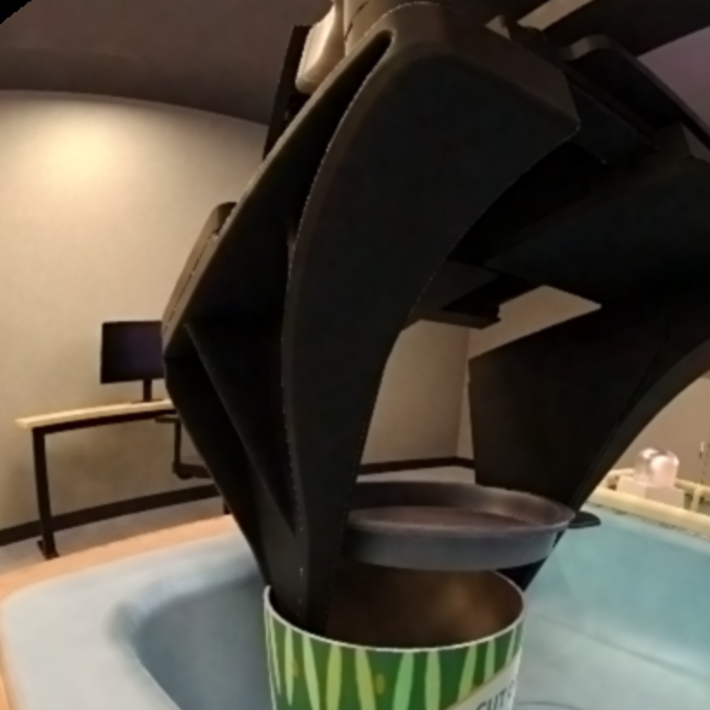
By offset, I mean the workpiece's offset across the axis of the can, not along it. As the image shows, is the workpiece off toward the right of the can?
Yes
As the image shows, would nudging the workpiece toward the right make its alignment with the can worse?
Yes
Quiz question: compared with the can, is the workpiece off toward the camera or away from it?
Away from it
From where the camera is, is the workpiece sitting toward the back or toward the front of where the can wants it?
back
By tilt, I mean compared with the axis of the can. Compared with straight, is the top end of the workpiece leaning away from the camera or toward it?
Away
